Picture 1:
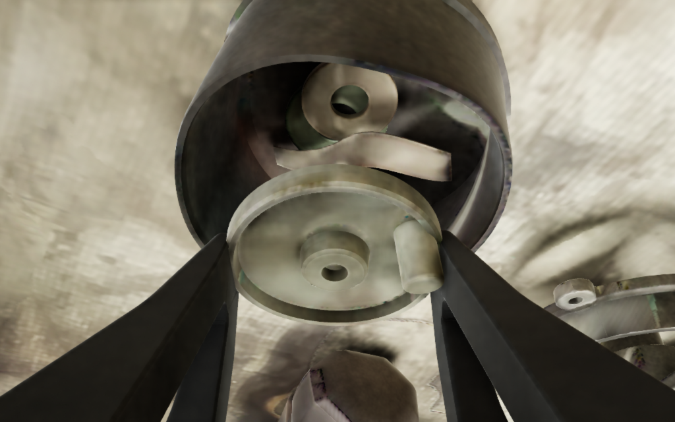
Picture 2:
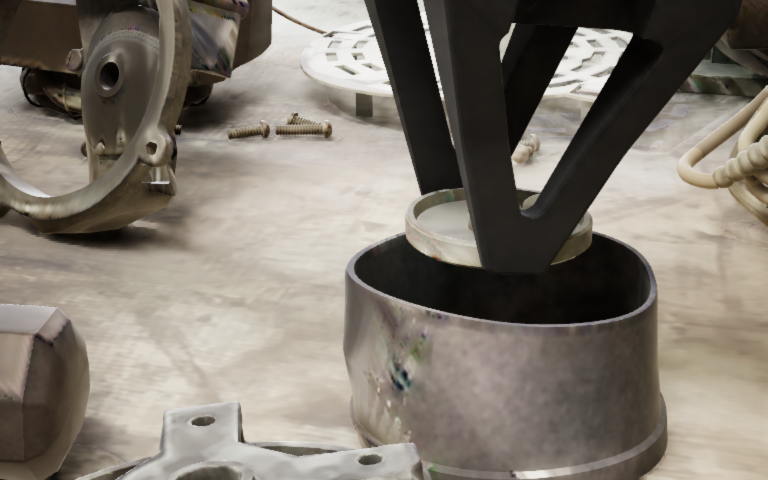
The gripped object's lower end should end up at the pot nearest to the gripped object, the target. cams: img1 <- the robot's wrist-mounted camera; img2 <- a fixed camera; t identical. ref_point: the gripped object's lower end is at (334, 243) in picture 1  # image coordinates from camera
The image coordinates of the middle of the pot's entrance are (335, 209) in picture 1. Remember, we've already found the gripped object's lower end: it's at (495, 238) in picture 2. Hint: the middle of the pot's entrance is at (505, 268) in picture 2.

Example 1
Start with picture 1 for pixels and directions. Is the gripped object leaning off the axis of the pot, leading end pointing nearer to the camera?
Yes
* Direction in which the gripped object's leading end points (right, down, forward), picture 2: [-0.01, 0.94, 0.33]
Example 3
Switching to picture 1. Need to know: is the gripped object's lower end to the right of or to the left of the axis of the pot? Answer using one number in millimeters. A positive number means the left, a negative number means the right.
0
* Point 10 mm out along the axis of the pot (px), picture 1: (335, 242)
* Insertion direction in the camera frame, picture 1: [-0.01, -0.68, 0.74]
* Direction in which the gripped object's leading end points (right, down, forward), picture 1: [0.01, -0.70, 0.72]
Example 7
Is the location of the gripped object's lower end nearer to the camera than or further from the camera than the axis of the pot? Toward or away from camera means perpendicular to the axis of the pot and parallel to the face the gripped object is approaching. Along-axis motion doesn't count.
Further
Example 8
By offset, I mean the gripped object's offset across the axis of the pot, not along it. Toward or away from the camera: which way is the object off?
Away from the camera
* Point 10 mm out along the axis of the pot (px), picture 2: (508, 228)
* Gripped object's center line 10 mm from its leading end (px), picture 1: (333, 281)
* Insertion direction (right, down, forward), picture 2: [-0.05, 0.94, 0.34]
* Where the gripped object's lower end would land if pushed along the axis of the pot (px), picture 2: (493, 268)
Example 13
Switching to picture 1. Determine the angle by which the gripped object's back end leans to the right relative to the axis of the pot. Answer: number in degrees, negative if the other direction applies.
-1
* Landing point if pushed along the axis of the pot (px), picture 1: (333, 218)
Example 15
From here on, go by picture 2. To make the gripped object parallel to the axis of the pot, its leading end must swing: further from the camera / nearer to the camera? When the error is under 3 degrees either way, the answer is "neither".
neither
